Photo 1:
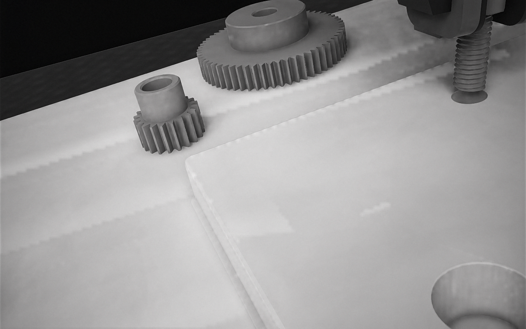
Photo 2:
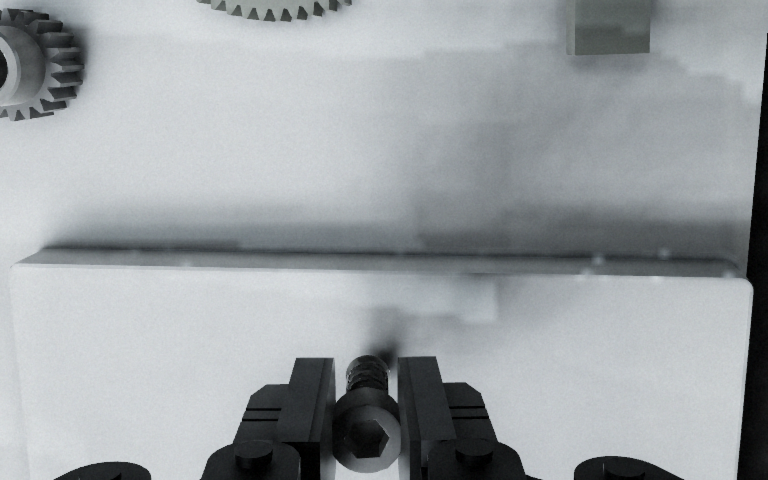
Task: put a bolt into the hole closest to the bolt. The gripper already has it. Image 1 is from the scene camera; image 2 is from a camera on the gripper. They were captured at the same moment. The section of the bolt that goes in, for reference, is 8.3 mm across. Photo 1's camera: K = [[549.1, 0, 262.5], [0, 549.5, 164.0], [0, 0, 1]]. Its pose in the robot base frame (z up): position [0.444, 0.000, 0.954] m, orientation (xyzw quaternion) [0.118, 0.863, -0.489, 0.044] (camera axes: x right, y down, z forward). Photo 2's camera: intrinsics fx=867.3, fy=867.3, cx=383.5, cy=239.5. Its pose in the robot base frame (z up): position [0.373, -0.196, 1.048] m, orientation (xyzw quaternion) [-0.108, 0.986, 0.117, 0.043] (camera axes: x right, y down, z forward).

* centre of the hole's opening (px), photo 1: (469, 95)
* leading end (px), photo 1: (468, 86)
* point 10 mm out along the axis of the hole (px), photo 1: (469, 60)
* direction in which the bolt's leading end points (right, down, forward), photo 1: [0.09, 0.88, 0.47]
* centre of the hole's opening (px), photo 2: (368, 376)
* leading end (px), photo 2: (367, 379)
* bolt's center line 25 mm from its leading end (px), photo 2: (366, 431)
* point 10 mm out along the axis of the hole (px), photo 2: (361, 395)
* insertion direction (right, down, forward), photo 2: [0.11, -0.22, 0.97]
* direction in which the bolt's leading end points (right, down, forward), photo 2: [-0.01, -0.21, 0.98]
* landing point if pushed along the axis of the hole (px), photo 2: (369, 374)
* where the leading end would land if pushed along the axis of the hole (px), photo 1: (468, 94)
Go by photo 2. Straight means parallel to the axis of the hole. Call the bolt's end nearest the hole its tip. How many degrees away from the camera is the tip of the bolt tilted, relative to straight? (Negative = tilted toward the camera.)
3.1°
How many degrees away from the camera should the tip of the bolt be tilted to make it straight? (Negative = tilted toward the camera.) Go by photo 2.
-3.1°
